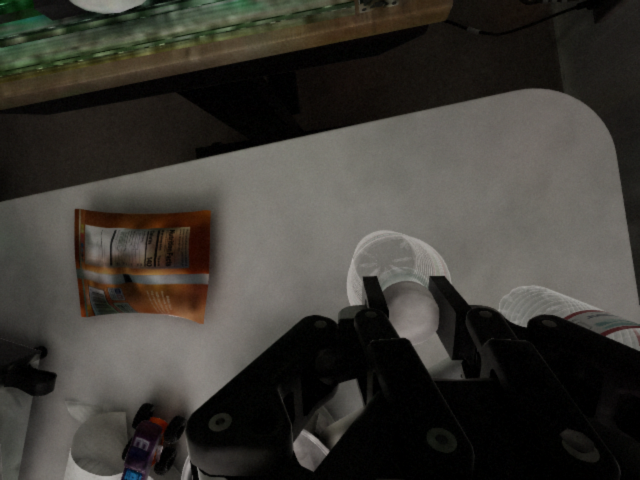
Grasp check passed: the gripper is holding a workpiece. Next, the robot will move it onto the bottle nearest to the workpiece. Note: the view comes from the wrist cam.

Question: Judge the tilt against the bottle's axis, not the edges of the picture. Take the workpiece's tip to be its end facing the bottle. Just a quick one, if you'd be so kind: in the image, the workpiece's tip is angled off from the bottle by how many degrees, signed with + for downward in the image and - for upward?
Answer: -14°

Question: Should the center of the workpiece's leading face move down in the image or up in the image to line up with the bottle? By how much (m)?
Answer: Up, 0.001 m
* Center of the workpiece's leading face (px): (405, 307)
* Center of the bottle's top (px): (404, 300)
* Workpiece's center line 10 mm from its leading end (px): (409, 319)
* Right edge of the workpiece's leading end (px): (434, 307)
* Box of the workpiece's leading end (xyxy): [375, 281, 434, 333]
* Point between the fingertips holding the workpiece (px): (401, 293)
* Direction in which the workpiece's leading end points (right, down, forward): [0.04, -0.30, 0.95]

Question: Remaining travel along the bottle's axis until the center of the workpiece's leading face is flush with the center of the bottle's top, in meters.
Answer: Can't tell exactly when looking along the axis: roughly 0.010 to 0.029 m. A look from the side would help.
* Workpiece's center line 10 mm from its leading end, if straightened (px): (407, 313)
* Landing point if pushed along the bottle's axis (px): (401, 301)
